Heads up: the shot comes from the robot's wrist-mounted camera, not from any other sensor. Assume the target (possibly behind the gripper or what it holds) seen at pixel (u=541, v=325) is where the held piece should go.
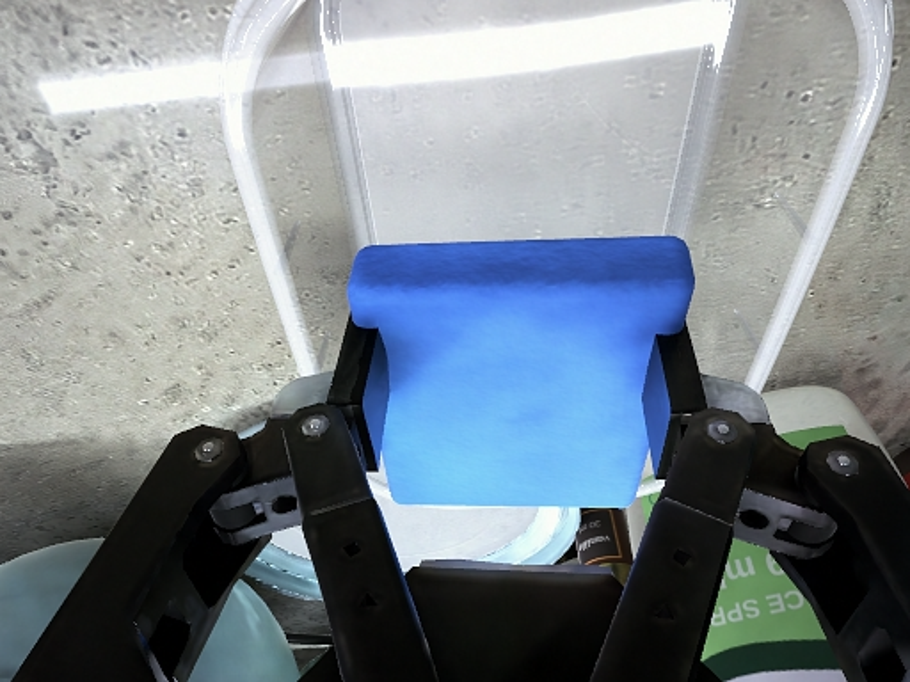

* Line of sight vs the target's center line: 47.9 deg
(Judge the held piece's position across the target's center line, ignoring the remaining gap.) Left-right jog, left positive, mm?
-8 mm
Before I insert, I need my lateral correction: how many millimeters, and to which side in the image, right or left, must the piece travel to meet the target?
8 mm, right
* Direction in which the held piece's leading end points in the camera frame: [0.08, -0.74, 0.67]
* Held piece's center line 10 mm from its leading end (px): [512, 398]
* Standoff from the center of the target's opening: 5 mm
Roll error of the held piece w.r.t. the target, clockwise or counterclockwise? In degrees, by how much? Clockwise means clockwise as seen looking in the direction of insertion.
0.3 deg clockwise
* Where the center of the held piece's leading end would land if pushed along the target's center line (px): [511, 352]
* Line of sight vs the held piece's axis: 49.8 deg
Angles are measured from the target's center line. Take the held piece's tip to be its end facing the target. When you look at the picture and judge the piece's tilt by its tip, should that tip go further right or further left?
The tip should go further left.
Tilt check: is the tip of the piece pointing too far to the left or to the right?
right
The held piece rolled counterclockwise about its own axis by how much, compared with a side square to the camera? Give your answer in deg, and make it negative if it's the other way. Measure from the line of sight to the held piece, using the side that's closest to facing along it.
0.5
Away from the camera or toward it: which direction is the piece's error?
Away from the camera.
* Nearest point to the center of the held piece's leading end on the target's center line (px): [543, 340]
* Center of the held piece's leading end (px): [513, 367]
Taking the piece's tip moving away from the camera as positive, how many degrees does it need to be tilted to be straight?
-1.6°
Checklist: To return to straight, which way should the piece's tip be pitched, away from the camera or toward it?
The tip should be pitched 1.6° toward the camera.
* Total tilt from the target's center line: 6.1 deg
